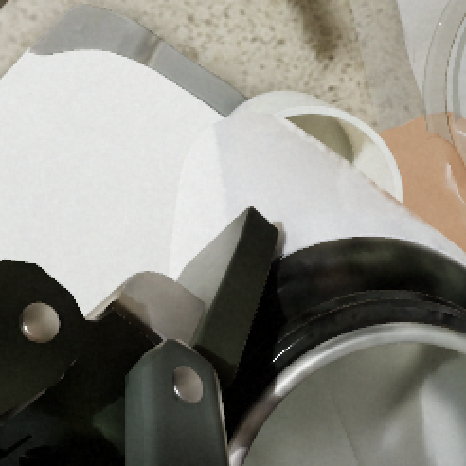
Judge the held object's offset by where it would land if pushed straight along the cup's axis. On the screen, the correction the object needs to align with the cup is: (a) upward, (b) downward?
(b) downward
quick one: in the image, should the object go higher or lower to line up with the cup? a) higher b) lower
b
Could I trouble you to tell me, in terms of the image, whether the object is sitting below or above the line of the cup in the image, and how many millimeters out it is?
Above, 9.8 mm
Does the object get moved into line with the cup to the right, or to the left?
right
